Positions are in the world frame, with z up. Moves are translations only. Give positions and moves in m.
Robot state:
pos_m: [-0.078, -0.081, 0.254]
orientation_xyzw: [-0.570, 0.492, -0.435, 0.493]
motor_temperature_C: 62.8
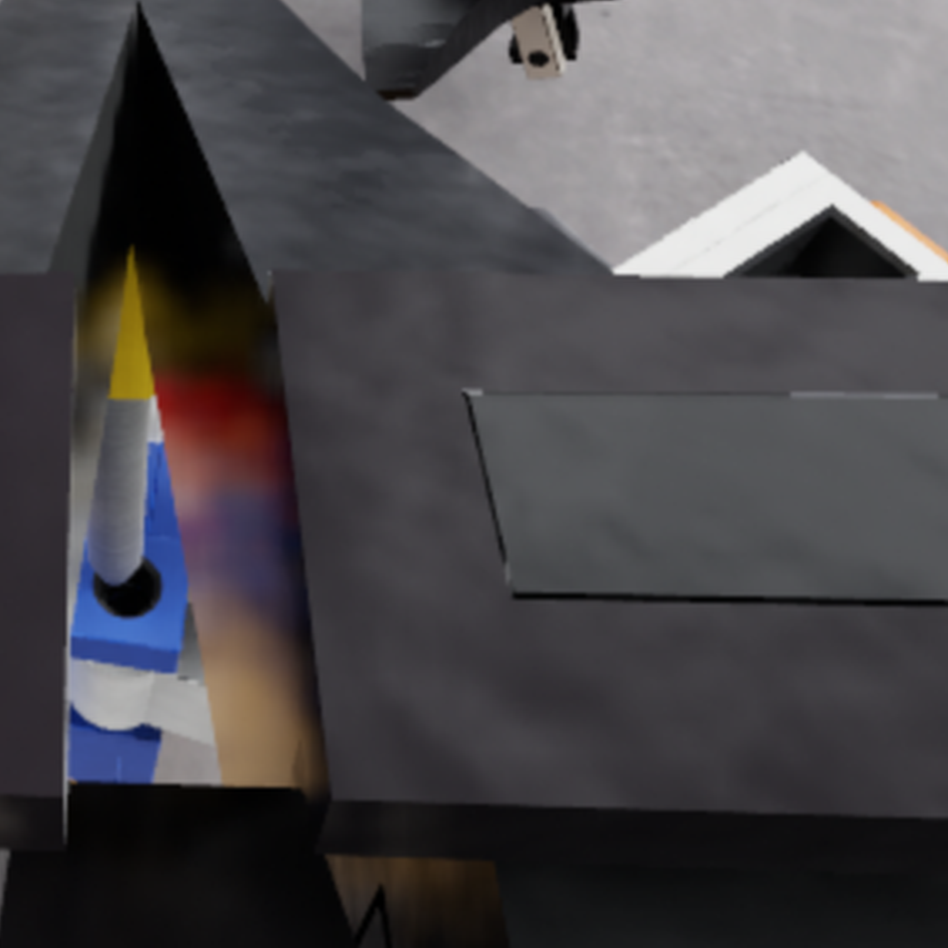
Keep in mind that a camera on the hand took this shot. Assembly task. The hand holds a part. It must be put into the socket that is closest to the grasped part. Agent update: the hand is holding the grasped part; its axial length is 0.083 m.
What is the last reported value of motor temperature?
62.8 C
